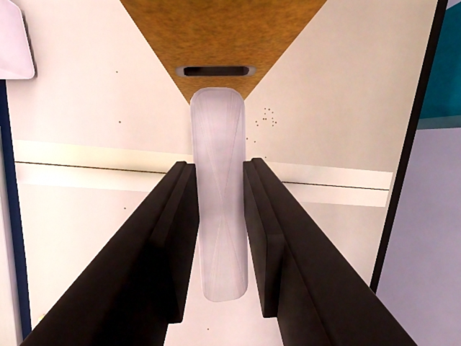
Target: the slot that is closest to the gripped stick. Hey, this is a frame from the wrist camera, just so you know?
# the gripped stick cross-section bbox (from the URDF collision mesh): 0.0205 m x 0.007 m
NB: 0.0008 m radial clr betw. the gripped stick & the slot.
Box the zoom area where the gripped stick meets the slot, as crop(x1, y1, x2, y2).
crop(70, 0, 330, 260)
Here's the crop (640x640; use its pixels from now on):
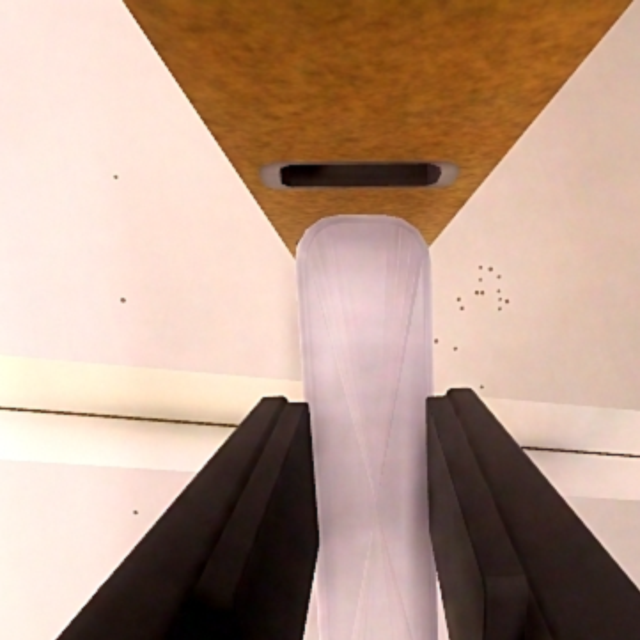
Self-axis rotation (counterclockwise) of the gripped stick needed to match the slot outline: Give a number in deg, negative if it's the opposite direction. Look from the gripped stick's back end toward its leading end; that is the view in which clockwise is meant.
+3
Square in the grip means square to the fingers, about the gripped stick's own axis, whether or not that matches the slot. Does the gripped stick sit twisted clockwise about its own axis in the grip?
Yes
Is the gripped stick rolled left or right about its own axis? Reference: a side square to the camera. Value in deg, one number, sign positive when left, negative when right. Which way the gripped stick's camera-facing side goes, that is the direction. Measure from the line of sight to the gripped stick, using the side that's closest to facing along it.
-5
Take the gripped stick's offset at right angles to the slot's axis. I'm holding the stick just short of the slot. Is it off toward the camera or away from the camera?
It's off away from the camera.
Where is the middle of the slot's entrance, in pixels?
(360, 175)
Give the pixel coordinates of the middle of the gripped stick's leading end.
(362, 215)
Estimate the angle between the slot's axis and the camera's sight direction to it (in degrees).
72
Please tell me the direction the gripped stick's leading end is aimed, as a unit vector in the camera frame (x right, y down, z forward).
[-0.03, -0.98, -0.17]
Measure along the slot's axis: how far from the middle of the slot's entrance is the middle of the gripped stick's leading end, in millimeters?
3.8 mm
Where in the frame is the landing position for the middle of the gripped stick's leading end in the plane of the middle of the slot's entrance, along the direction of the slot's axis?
(360, 188)
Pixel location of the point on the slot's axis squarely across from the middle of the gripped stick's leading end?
(362, 206)
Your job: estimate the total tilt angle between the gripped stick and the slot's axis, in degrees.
1
